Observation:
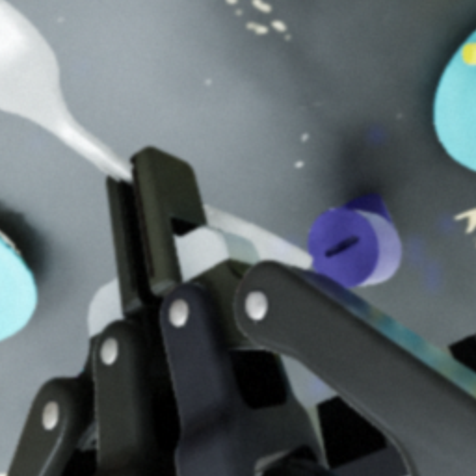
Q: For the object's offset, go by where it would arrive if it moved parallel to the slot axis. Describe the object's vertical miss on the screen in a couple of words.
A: Too far down
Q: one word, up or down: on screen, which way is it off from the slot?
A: down
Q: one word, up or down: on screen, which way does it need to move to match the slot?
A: up
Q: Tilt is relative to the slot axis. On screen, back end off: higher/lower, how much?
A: Higher, 18°
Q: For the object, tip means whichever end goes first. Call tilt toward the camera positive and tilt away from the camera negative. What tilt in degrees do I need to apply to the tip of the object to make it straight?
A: -6°
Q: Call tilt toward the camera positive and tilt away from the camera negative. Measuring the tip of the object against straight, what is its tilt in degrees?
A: +6°
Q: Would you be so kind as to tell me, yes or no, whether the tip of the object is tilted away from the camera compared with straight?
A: No
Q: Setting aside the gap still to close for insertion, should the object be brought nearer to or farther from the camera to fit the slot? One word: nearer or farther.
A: nearer
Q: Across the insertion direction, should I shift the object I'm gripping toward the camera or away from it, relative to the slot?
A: I should shift it toward the camera.
